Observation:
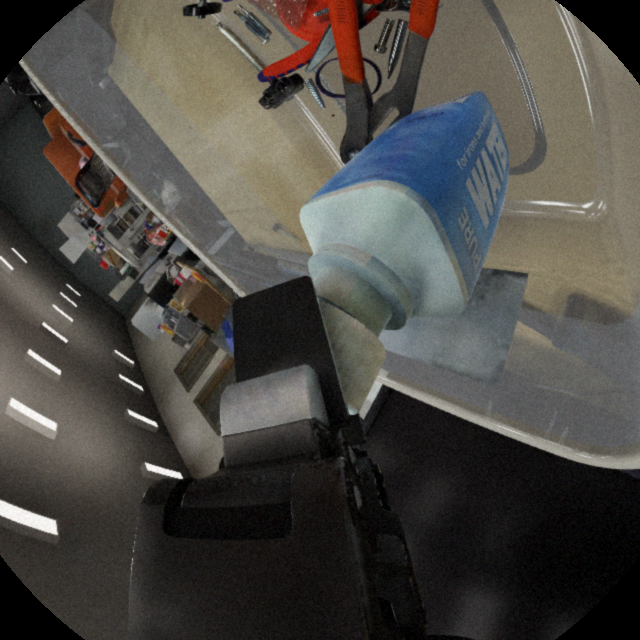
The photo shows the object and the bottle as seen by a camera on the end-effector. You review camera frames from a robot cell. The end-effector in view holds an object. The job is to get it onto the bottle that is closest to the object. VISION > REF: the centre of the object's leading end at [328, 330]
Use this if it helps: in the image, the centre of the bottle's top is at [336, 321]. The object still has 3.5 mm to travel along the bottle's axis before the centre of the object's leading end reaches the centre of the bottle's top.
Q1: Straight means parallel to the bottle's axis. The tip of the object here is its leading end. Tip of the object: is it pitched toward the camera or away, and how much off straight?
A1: Away, 4.4°

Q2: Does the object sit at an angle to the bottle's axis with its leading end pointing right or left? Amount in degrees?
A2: left, 6.4°

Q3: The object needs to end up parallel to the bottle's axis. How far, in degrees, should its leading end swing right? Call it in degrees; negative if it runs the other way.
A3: 6.4

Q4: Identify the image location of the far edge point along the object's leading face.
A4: [319, 344]

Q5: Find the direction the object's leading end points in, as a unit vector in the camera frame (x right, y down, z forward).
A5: [0.47, -0.82, 0.33]

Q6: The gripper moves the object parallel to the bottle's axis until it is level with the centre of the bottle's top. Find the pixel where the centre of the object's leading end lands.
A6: [334, 322]
